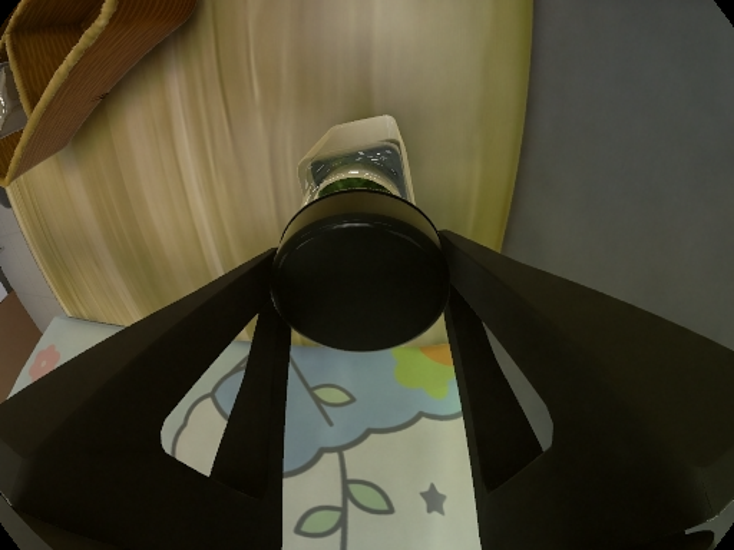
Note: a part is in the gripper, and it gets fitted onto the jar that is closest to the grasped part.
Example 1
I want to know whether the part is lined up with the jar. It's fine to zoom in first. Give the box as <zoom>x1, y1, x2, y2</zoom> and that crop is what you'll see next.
<zoom>200, 120, 490, 410</zoom>
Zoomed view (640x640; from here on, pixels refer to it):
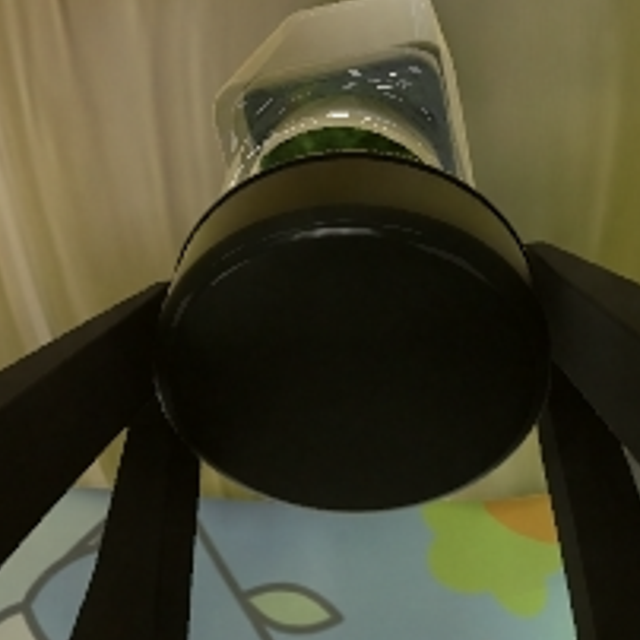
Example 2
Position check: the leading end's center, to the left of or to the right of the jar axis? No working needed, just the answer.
Right
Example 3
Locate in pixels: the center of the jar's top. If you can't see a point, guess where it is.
(339, 230)
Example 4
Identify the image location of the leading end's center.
(353, 320)
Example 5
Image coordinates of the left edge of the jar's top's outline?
(215, 213)
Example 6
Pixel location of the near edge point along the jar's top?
(357, 109)
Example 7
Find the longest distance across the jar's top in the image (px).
252
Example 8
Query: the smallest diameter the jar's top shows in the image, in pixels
223
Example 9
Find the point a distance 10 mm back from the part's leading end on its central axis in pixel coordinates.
(352, 376)
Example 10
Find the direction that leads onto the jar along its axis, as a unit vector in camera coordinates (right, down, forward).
[0.05, -0.60, 0.80]
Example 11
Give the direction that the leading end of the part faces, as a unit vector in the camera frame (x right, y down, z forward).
[0.00, -0.63, 0.78]
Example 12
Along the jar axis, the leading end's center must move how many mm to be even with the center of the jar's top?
23.1 mm
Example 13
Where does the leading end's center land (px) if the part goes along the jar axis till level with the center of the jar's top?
(364, 231)
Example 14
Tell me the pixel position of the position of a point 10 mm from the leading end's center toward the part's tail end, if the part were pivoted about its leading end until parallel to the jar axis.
(347, 374)
